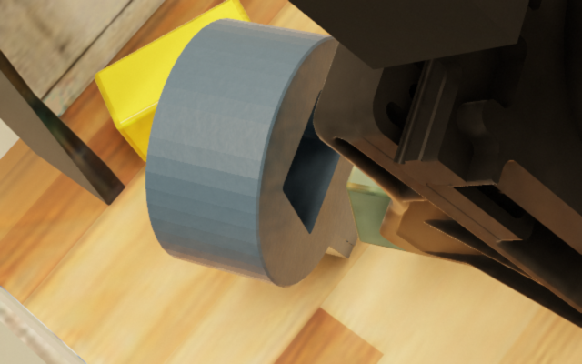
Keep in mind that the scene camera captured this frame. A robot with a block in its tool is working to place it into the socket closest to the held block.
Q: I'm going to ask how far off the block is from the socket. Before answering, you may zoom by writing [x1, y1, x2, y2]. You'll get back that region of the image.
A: [220, 10, 520, 310]
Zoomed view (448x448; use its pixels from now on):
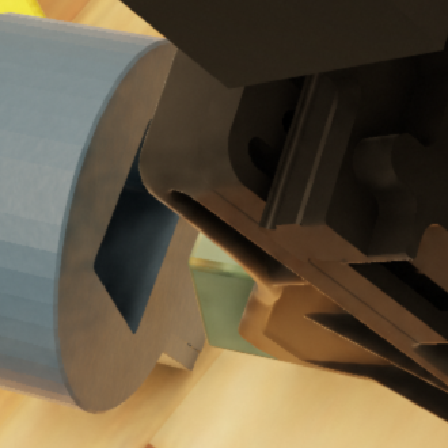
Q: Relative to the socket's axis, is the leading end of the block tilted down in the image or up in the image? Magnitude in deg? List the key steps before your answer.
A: Leading end at [219, 244]
10 mm back along its center line: [268, 253]
If it were straight, that would be at [267, 254]
The difference has a component of 1.1 px up in the image
At about 5.22 px/mm, that's 1.1 / 5.22 = 0.2 mm
Its rear end leans asin(0.2 / 10) = 1° that way, so its leading end points down in the image
Answer: 1° down
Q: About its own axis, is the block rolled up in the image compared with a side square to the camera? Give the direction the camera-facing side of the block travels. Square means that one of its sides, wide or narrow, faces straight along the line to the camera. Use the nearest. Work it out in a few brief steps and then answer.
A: Across its leading end, its midline runs from [194, 307] to [242, 183]
Square to the camera, that would run from [204, 320] to [234, 168]
So it's rolled about 32° up in the image
Answer: yes
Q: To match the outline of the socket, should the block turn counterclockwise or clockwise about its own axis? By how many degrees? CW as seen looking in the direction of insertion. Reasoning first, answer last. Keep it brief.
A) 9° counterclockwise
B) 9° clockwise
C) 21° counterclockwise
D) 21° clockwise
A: Across its leading end, its midline runs from [194, 307] to [242, 183]
Matched to the socket, that would run from [197, 313] to [241, 177]
So it's rolled about 9° clockwise
Answer: A
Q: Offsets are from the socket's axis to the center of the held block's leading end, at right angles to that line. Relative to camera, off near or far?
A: Near
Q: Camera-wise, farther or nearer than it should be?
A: Nearer
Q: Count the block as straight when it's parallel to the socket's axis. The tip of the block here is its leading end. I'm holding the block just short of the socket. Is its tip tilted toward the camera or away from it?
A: Toward the camera.
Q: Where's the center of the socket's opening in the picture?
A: [142, 229]
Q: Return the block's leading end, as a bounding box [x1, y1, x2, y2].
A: [183, 137, 251, 347]
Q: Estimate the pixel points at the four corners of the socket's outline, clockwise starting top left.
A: [150, 116], [188, 194], [134, 336], [91, 268]
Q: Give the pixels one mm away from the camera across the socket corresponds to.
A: 1.8
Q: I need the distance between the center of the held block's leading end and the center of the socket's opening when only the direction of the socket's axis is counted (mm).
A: 17.0
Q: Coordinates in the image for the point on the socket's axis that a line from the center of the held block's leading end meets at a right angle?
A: [221, 246]
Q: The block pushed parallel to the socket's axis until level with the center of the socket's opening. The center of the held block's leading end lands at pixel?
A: [139, 226]
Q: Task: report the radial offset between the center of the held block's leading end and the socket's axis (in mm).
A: 1.8
